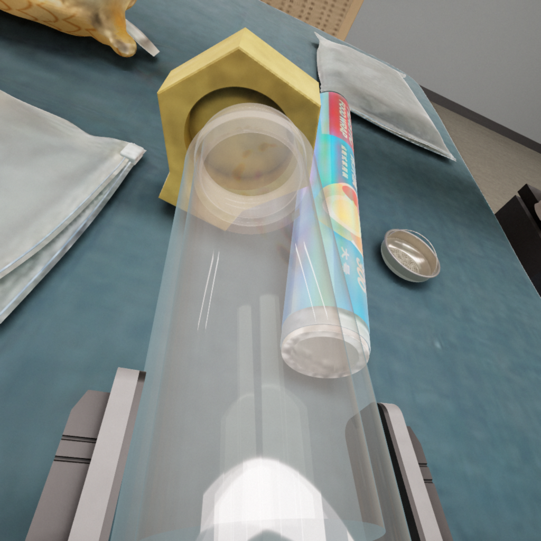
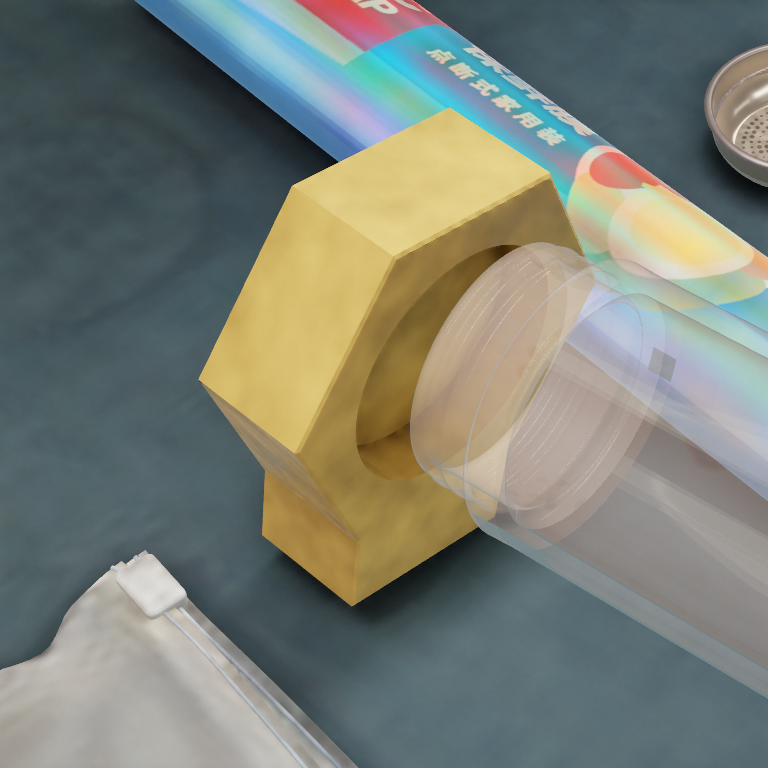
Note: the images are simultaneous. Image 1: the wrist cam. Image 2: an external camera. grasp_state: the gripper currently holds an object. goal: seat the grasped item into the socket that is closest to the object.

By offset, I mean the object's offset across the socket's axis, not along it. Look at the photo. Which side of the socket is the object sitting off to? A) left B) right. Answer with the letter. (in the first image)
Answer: B
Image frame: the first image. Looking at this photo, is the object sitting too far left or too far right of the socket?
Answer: It's sitting too far right.
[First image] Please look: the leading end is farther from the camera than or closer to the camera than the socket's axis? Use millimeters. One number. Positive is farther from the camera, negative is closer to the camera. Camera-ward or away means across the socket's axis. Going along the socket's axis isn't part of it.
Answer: +3
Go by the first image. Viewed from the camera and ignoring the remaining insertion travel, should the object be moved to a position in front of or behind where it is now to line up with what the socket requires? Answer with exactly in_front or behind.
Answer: in_front
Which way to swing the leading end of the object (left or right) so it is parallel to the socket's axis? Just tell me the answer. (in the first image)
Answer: right
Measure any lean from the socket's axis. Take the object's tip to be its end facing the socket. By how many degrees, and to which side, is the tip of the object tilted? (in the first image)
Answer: 6° to the left
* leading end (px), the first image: [250, 155]
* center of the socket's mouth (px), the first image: [239, 143]
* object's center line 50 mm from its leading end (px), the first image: [252, 211]
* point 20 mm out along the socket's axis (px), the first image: [235, 163]
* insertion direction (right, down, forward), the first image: [0.05, -0.73, 0.68]
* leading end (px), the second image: [492, 359]
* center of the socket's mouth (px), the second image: [454, 364]
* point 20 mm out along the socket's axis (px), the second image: [519, 410]
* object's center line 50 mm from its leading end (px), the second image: [674, 461]
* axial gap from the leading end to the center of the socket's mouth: 4 mm
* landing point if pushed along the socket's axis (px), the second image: [478, 350]
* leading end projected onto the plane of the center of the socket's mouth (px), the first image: [251, 151]
